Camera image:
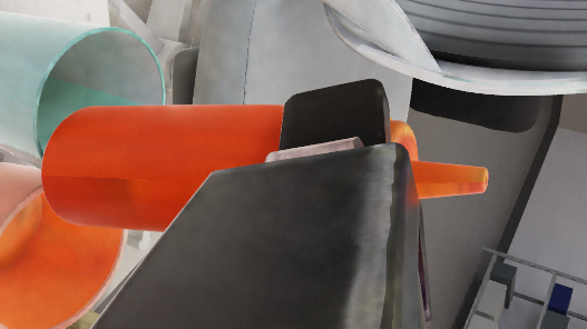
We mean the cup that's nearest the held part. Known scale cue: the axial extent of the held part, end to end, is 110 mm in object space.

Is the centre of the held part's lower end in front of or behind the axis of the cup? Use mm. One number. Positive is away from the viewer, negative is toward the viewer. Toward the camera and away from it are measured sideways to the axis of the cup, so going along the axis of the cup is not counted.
-1.6
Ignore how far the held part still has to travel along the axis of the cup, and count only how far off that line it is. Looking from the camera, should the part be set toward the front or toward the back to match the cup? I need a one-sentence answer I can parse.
It should be set toward the back.
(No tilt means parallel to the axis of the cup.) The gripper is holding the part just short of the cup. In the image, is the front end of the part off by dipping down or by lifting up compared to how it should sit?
down
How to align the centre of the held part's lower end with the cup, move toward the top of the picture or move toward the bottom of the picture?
up
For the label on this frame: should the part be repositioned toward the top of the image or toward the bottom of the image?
Top
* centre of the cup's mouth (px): (107, 109)
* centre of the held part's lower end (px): (90, 165)
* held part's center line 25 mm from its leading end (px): (161, 174)
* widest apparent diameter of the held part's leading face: 121 px
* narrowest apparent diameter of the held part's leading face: 92 px
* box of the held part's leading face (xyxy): [38, 105, 133, 224]
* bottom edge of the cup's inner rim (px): (77, 185)
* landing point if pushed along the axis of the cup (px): (81, 162)
